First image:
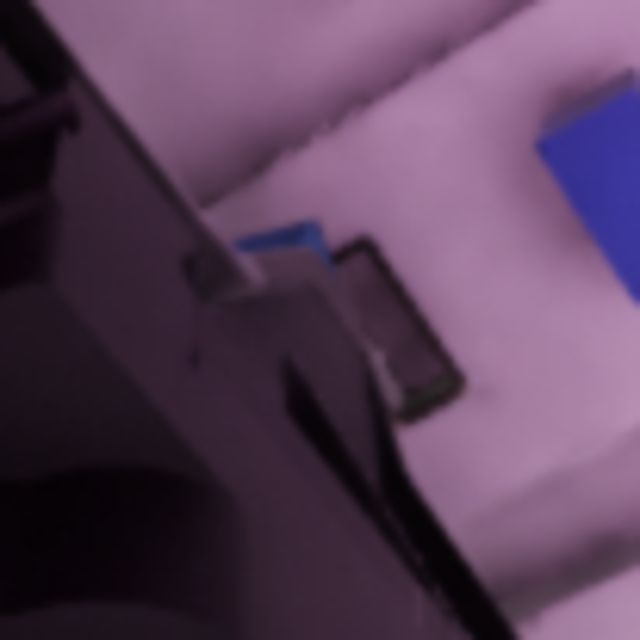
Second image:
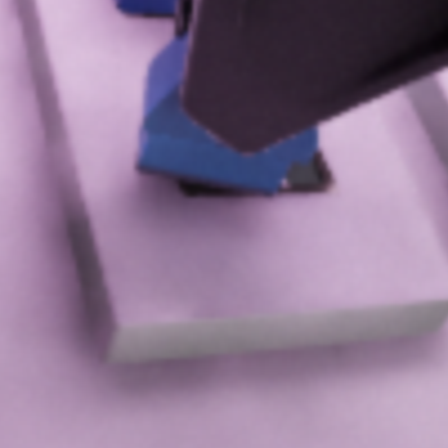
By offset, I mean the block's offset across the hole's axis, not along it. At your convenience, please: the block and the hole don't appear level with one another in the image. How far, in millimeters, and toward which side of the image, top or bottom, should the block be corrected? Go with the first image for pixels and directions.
Toward the bottom, 5 mm
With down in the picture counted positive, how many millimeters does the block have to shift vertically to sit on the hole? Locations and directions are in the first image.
5 mm
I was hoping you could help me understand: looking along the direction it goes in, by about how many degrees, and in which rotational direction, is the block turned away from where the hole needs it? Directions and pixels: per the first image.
15.4° clockwise
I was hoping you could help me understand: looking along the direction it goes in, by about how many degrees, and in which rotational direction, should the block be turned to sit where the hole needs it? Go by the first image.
15.4° counterclockwise
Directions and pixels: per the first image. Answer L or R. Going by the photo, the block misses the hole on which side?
L
